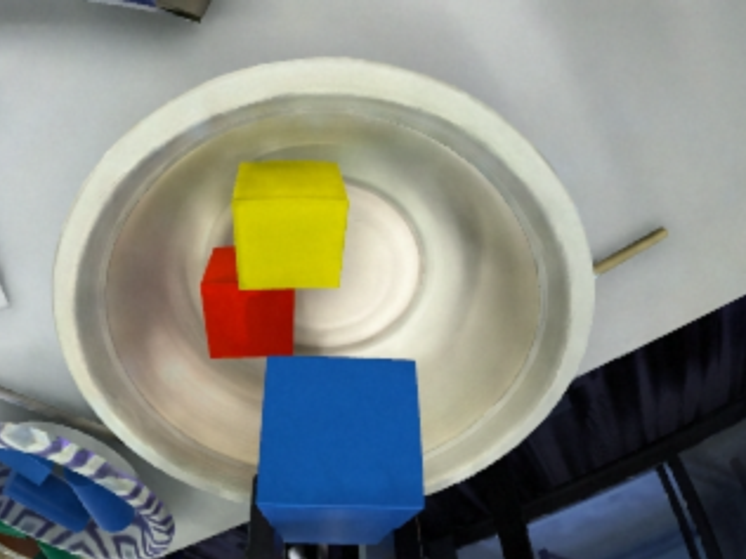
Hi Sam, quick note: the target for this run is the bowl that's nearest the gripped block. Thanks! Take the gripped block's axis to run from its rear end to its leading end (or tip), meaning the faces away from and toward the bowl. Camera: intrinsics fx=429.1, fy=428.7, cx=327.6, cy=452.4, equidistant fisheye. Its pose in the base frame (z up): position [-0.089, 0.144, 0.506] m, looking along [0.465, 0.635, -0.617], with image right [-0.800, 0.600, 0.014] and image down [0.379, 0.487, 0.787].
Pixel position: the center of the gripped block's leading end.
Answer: (335, 415)

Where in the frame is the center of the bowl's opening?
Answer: (322, 366)

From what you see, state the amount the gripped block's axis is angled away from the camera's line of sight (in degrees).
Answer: 67°

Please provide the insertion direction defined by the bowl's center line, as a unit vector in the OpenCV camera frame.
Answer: [-0.01, -0.79, 0.62]

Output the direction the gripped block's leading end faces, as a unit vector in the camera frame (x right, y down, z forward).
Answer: [0.02, -0.95, 0.31]

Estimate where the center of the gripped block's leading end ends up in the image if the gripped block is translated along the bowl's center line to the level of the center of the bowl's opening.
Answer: (334, 379)

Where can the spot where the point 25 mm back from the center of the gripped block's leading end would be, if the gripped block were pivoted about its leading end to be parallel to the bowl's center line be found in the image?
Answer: (338, 497)

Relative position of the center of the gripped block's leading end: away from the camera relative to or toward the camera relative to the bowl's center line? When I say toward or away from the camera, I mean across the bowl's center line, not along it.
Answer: Away

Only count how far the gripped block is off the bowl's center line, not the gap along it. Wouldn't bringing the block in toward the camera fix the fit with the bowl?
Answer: Yes

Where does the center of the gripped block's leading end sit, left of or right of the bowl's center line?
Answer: Right

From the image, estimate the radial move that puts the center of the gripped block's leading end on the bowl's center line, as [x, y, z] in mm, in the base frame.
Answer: [-0.2, -6.0, 0.0]

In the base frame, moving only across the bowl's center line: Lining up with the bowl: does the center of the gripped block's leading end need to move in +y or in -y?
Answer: -y

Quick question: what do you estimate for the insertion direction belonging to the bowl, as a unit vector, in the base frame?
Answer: [0.00, 0.00, -1.00]

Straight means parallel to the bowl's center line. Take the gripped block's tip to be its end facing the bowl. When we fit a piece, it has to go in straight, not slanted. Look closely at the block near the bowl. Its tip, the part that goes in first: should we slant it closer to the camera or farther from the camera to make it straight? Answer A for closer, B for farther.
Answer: B

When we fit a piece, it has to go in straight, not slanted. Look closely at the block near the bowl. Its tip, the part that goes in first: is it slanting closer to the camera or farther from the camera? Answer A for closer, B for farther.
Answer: A

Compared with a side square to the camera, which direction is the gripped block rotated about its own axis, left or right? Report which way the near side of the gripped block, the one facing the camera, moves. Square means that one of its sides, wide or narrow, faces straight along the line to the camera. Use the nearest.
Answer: Right
